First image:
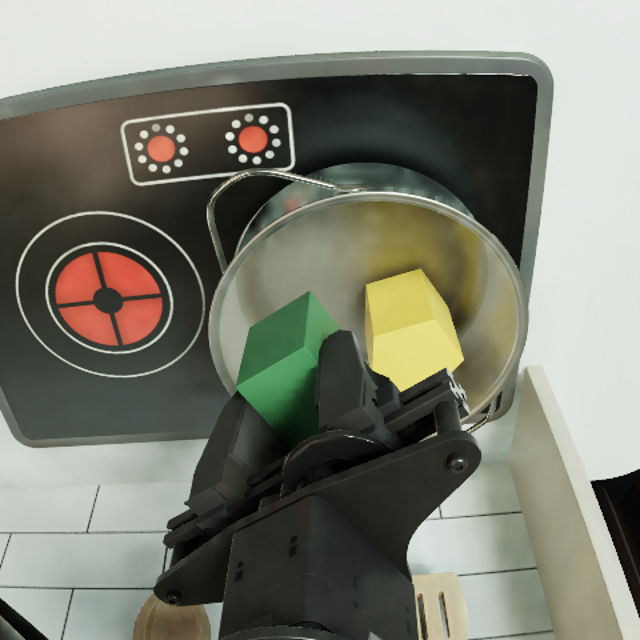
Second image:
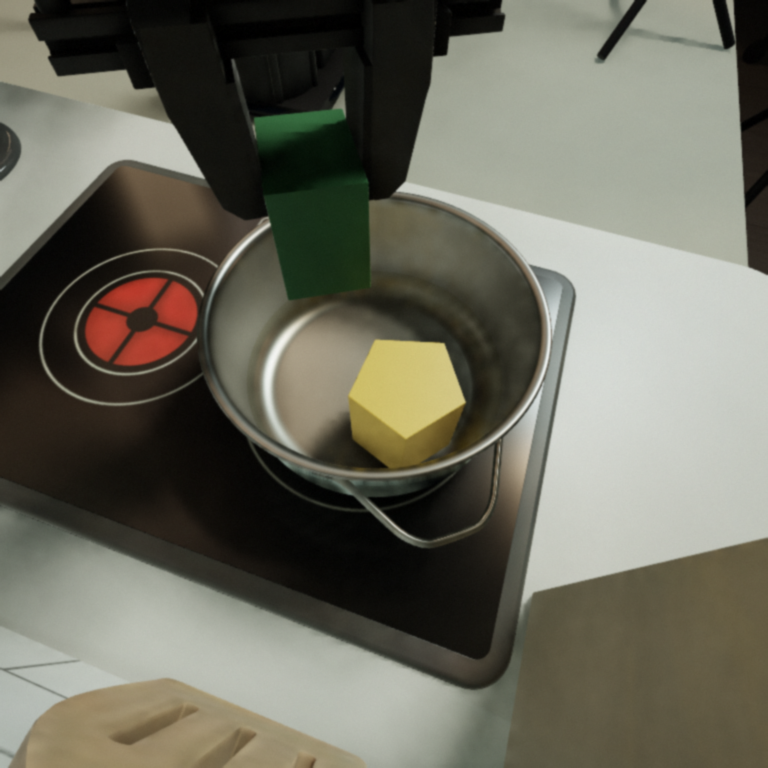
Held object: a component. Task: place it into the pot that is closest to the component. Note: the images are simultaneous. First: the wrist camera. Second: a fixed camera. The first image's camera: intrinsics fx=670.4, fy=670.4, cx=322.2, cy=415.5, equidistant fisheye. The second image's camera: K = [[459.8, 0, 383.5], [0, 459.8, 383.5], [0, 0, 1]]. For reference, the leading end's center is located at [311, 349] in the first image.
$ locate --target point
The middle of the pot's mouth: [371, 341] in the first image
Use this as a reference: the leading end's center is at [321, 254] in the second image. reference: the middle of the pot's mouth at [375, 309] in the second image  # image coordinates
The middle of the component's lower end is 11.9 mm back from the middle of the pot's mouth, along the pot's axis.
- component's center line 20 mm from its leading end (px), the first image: [309, 381]
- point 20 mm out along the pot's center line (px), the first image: [375, 375]
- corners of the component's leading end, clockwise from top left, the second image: [276, 223], [349, 213], [371, 288], [288, 301]
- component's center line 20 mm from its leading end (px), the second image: [314, 200]
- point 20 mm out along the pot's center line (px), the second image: [376, 269]
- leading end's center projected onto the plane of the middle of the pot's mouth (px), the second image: [324, 277]
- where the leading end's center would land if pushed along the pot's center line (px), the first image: [311, 329]
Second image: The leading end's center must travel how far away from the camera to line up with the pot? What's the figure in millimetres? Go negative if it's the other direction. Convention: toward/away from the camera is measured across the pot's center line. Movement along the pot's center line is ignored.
-15.3
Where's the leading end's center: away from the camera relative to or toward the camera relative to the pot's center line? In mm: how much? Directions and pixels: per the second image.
15.3 mm away
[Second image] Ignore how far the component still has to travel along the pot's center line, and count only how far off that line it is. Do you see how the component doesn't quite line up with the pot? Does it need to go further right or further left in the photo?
It needs to go further right.
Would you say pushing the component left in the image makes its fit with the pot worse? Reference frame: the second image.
Yes
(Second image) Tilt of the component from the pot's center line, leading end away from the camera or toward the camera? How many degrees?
6° toward
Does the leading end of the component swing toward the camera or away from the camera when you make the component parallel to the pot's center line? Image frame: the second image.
away
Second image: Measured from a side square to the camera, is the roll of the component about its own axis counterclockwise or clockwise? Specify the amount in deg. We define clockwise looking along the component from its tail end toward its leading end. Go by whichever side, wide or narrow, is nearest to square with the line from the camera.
3° counterclockwise
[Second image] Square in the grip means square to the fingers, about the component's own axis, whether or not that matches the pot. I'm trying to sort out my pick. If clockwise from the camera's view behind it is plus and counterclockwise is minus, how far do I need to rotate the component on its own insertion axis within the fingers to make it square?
-2°
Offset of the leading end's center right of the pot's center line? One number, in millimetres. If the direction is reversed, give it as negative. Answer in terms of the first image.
-21.6
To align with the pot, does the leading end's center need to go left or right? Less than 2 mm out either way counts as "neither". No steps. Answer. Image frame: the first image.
right
